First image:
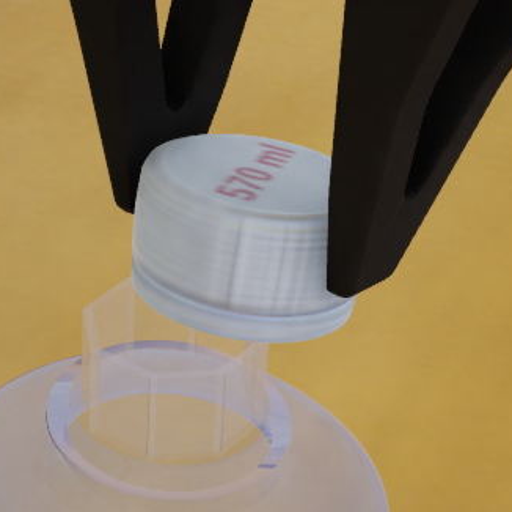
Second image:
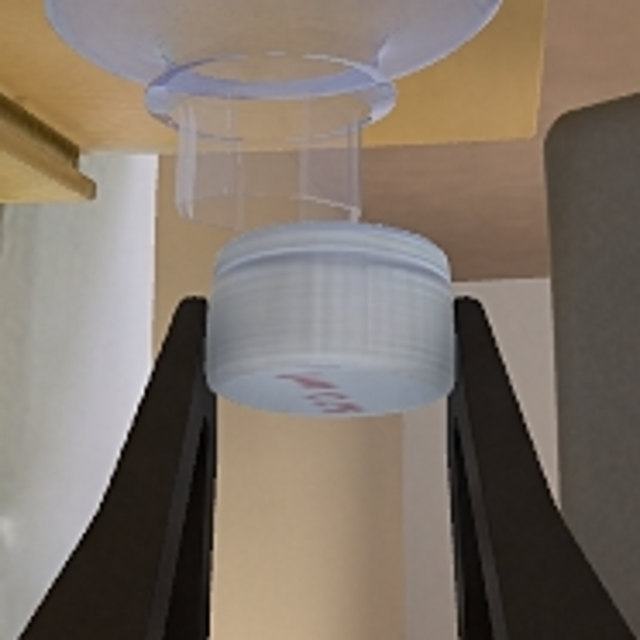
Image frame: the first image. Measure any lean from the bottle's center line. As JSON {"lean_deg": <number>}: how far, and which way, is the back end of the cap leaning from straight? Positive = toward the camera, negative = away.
{"lean_deg": -9.8}
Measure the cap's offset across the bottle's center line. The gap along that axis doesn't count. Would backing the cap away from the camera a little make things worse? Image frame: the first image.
No
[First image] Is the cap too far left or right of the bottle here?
right
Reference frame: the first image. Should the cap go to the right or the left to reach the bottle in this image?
The left
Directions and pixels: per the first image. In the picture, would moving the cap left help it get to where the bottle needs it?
Yes
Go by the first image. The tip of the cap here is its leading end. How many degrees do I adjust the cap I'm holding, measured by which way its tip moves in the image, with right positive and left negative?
5.6°
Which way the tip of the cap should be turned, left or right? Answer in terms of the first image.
It should be turned to the right.
